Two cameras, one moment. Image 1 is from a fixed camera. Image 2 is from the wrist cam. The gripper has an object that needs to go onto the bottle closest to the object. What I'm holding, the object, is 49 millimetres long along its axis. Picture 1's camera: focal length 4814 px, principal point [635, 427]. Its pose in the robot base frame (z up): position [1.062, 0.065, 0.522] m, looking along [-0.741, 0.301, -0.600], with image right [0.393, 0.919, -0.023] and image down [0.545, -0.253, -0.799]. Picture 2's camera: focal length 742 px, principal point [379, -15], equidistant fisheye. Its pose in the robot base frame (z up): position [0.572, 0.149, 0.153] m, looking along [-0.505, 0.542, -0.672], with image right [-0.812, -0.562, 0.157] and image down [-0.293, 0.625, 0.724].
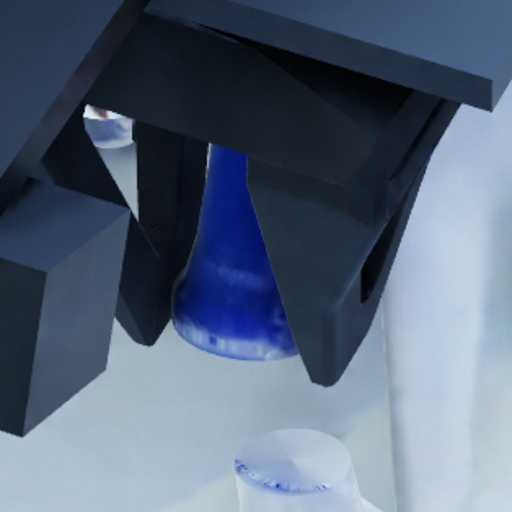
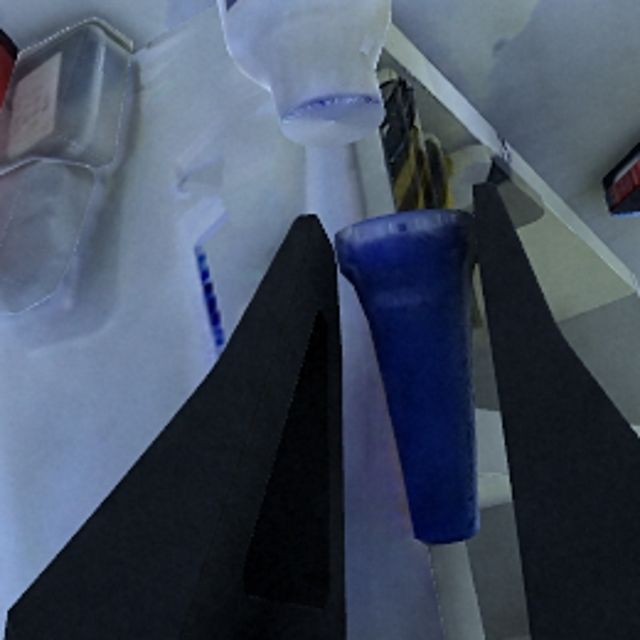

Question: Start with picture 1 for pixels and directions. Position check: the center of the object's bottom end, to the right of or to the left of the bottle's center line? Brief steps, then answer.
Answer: Leading end at [246, 326], bottle at [293, 461]
Gap along the axis ≈ 20.2 mm
Pushed straight on, it lands at [255, 434]
Its miss has a component of 35.0 px to the left
Scale that way ≈ 6.66 px/mm
Offset = 35.0 / 6.66 = 5.3 mm
Final answer: left
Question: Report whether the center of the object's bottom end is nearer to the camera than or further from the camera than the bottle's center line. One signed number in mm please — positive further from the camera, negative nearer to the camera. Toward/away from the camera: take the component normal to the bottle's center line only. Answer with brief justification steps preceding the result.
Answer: Picture 1: leading end at [246, 326], bottle at [293, 461]
Picture 2: leading end at [404, 228], bottle at [332, 121]
Let g be the gap along the axis, d the offset away from picture 1's camera, and s the offset to the right in picture 1
s ≈ -5.3 mm
In picture 1 it looks 20.6 mm out along the axis: 0.8 g + 0.6 d = 20.6
In picture 2 it looks 8.7 mm across the axis (right is positive): 0.6 d - 0.8 s = 8.7
Solving: g = 20.2 mm, d = 7.4 mm
Final answer: 7.4
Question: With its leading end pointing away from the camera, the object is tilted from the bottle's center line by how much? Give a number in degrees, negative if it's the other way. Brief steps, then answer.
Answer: Leading end at [246, 326]
10 mm back along its center line: [249, 267]
If it were straight, that would be at [241, 271]
The difference has a component of 4.4 px further from the camera
At about 3.87 px/mm, that's 4.4 / 3.87 = 1.1 mm
Its back end leans asin(1.1 / 10) = 6° that way, so its leading end points nearer to the camera
Final answer: -6
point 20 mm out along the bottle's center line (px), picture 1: [284, 353]
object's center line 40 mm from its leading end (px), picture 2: [443, 479]
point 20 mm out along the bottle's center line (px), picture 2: [348, 229]
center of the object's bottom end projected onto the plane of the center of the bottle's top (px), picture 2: [384, 123]
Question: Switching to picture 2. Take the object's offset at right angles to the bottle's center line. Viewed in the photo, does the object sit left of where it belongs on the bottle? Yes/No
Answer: No
